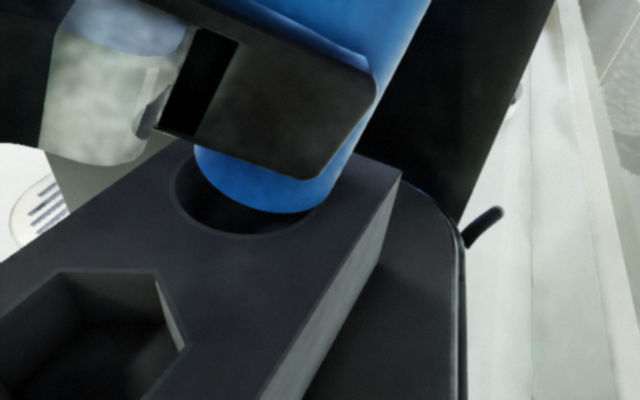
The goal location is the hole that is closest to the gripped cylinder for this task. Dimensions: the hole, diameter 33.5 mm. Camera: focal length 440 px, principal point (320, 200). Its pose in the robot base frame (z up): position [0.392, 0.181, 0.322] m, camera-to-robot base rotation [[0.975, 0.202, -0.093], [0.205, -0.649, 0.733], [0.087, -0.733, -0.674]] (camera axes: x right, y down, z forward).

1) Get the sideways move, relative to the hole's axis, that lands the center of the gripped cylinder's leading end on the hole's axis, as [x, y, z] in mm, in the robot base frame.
[-3.8, -0.5, 0.0]

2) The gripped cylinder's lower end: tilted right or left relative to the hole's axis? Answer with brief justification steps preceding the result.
Lower end at (266, 161)
30 mm back along its center line: (308, 37)
If it were straight, that would be at (266, 26)
The difference has a component of 41.8 px right
At about 5.67 px/mm, that's 41.8 / 5.67 = 7.4 mm
Its rear end leans asin(7.4 / 30) = 14° that way, so its lower end points left
So: Left

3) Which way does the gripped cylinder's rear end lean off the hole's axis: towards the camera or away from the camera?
Towards

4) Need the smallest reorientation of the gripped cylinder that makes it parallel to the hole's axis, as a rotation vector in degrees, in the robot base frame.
[2, -14, 0]

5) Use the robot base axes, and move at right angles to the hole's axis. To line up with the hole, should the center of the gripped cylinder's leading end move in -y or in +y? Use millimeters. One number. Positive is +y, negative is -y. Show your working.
Move right ≈ -3.8 mm, along [0.95, 0.31, 0.00]
Move away from the camera ≈ 0.7 mm, along [-0.31, 0.95, 0.00]
y: -3.8 × 0.31 + 0.7 × 0.95 = -0.5 mm
So: -0.5

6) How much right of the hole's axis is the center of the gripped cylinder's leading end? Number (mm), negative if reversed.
3.8

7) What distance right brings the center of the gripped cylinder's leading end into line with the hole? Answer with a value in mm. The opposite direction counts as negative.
-3.8

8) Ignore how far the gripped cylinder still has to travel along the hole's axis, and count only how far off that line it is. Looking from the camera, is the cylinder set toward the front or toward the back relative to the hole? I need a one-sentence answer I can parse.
It is set toward the front.

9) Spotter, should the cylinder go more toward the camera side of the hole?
No
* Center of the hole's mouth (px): (249, 181)
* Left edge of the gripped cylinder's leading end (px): (193, 147)
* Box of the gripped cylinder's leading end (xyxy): [194, 117, 331, 215]
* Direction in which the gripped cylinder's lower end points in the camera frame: [-0.33, 0.68, 0.65]
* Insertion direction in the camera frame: [-0.09, 0.73, 0.67]
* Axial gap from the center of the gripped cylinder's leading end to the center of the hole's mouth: 6.4 mm
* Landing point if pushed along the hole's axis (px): (265, 183)
